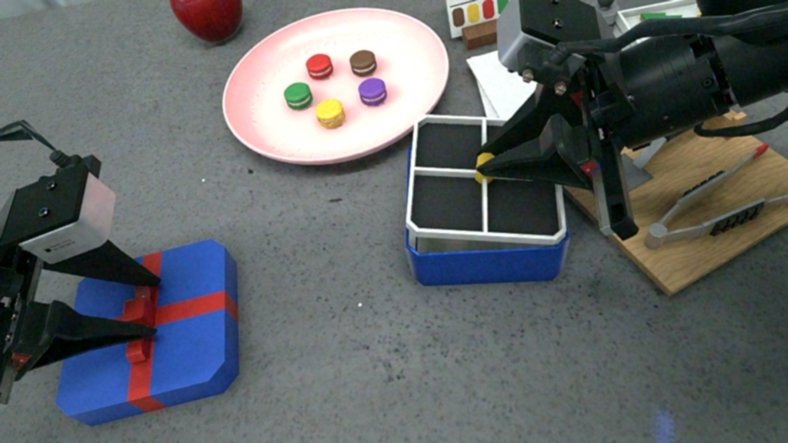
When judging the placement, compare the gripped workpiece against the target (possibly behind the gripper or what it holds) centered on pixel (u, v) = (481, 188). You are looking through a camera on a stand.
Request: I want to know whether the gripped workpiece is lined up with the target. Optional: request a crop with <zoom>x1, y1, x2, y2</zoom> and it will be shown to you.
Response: <zoom>350, 110, 650, 410</zoom>
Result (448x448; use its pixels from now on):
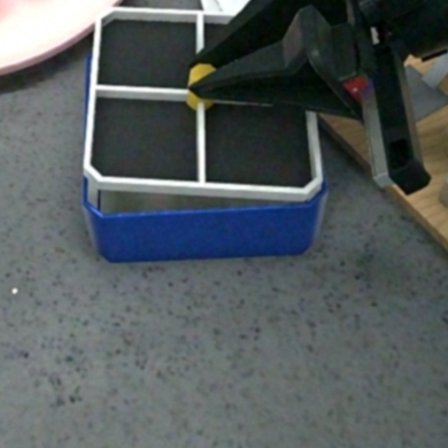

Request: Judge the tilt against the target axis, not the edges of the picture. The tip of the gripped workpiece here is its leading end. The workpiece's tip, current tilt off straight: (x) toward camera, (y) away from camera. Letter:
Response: y

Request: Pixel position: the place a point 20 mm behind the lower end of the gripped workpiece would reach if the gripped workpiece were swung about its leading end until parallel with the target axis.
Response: (198, 76)

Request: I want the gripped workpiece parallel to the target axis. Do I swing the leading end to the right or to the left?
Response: Right

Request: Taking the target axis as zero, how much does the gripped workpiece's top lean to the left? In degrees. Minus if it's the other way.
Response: -7

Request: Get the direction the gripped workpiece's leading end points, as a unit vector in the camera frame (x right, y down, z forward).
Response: [0.03, 0.54, 0.84]

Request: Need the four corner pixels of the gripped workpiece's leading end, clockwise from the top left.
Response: (97, 17), (301, 26), (319, 203), (82, 190)

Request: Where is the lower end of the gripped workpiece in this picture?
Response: (199, 103)

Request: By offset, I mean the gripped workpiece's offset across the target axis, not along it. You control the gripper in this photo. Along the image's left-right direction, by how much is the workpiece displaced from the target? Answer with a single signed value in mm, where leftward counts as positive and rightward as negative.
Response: -1.8 mm

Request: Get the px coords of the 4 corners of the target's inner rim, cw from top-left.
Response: (89, 47), (293, 30), (326, 202), (85, 215)

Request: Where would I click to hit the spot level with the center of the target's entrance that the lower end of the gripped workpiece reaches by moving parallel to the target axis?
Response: (199, 117)

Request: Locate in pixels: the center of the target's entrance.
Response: (195, 117)

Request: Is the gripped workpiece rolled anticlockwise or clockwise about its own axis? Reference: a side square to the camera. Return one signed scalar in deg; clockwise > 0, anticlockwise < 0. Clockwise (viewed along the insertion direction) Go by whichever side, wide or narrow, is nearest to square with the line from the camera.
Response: -9

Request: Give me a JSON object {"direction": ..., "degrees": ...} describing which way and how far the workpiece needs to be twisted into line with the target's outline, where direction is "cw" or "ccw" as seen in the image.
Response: {"direction": "ccw", "degrees": 3}

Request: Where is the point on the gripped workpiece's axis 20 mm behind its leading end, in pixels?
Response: (203, 78)

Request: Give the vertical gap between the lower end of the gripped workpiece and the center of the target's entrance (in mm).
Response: 11.8 mm

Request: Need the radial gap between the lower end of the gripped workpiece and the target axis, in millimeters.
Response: 1.9 mm
